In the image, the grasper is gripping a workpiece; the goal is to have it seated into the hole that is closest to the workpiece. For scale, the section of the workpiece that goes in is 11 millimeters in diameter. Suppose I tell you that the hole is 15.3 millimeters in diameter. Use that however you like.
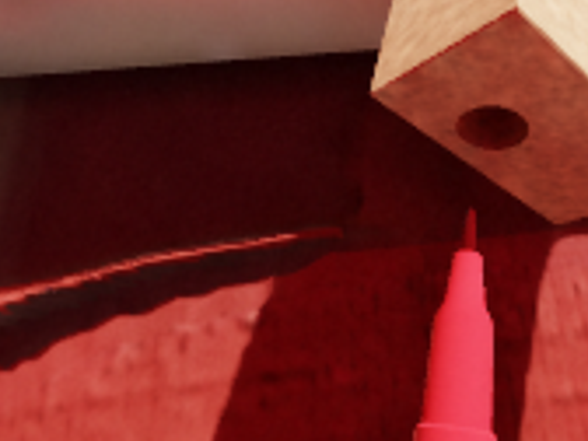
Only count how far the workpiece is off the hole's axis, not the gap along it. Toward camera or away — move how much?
7.4 mm away from the camera.
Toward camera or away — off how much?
7.4 mm toward the camera.
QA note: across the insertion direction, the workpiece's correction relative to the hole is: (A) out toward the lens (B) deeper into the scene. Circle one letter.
B
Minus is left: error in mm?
-3.1 mm
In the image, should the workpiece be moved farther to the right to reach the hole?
Yes
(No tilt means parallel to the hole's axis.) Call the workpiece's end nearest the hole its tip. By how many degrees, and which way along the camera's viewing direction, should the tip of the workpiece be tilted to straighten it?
5° away from the camera
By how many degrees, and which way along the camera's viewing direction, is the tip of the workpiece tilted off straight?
5° toward the camera
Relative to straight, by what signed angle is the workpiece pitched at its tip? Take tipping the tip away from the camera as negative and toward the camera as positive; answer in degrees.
+5°
